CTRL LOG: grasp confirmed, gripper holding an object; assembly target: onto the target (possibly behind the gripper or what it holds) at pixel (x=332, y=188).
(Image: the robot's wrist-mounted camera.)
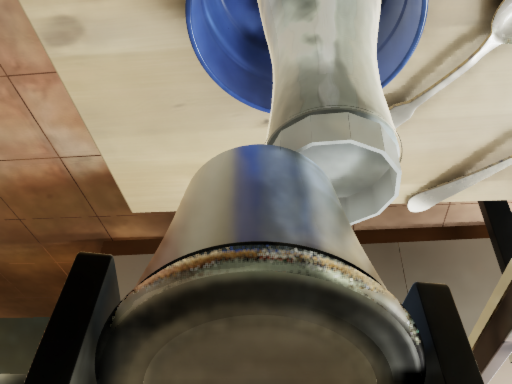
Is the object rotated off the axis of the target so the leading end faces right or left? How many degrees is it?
Left, 4°
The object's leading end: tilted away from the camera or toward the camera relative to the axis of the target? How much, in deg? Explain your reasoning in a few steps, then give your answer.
If it were straight, the object would be seen about 53° from end-on
It's seen about 34° from end-on
Its rear end leans 53 - 34 = 19° toward the camera, so its leading end points away from the camera
=> Away, 19°
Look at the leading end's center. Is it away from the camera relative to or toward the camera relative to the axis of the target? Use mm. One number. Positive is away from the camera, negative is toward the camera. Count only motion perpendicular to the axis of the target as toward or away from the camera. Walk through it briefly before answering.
Leading end at (260, 214), target at (332, 188)
Gap along the axis ≈ 12.6 mm
Pushed straight on, it lands at (261, 183)
Its miss has a component of 5.1 px toward the camera
Scale that way ≈ 2.0 px/mm
Offset = 5.1 / 2.0 = 2.6 mm
=> -2.6
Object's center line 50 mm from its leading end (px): (259, 342)
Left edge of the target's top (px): (265, 188)
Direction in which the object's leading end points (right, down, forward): [0.01, -0.52, 0.86]
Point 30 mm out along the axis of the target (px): (338, 267)
